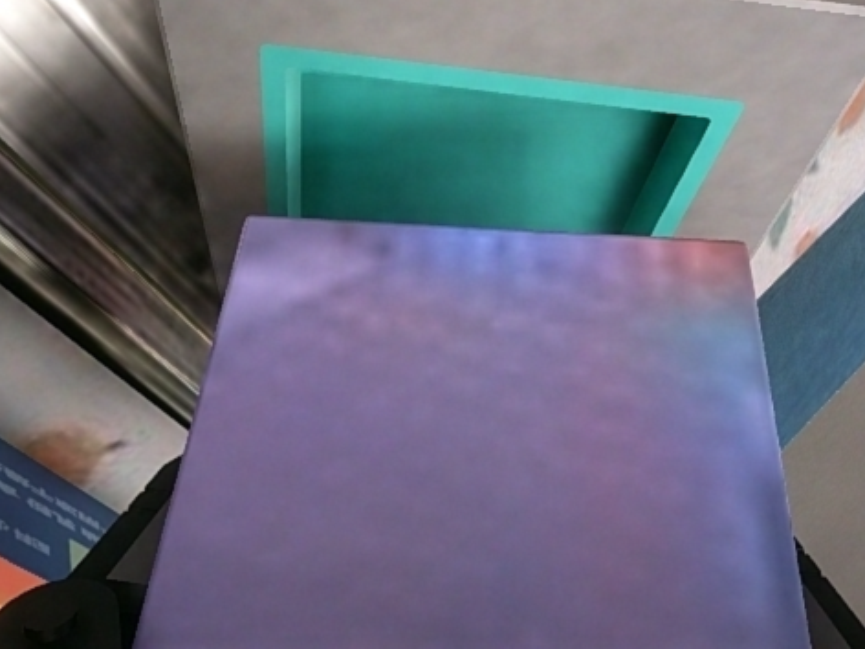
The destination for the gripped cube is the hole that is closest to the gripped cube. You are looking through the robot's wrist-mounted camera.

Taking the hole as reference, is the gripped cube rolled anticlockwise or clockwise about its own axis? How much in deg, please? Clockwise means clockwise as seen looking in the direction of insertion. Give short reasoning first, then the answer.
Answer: Across its leading end, its midline runs from (272, 311) to (682, 335)
Matched to the hole, that would run from (269, 304) to (676, 342)
So it's rolled about 5° anticlockwise
=> anticlockwise, 5°
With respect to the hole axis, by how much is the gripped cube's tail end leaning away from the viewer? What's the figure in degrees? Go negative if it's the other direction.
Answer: 11
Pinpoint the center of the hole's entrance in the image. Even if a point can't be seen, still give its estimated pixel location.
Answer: (465, 232)
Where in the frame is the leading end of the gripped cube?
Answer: (475, 323)
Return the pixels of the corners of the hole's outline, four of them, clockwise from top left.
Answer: (264, 64), (711, 117), (603, 347), (290, 313)
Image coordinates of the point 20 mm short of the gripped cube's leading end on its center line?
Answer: (469, 439)
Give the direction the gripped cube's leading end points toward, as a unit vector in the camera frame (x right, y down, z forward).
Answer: [0.06, -0.85, 0.52]
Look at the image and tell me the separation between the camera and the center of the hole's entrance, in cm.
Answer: 14.5 cm
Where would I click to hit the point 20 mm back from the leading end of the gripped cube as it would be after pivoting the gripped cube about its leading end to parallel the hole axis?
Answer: (470, 430)
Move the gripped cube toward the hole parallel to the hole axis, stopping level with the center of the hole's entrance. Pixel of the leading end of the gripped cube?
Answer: (479, 232)
